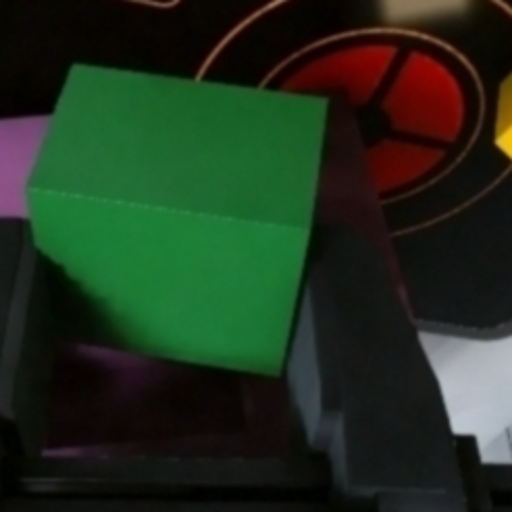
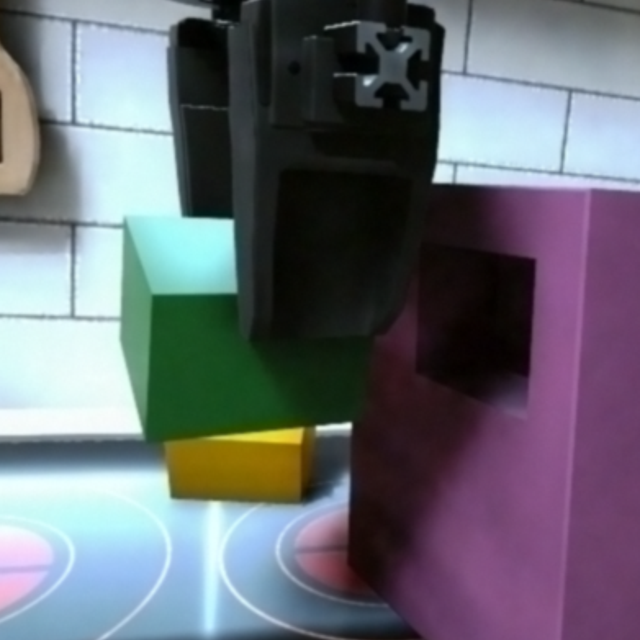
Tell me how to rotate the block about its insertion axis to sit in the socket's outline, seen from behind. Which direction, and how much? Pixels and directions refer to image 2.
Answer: Counterclockwise, 15.3 degrees

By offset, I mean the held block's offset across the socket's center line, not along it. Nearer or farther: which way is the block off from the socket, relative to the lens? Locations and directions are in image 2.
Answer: Farther

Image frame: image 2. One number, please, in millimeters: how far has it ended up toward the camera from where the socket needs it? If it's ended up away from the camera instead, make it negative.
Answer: -9 mm

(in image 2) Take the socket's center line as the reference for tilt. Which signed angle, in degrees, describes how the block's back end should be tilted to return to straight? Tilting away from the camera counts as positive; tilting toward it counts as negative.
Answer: -3.7°

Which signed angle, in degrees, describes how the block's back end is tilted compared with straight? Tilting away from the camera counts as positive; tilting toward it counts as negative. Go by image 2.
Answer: +3.7°

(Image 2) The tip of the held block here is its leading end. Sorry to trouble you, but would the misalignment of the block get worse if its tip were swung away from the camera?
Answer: No

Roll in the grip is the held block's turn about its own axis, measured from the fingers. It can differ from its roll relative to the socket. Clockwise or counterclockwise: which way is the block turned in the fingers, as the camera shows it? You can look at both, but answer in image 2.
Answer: clockwise

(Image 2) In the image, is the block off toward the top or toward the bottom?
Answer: Top
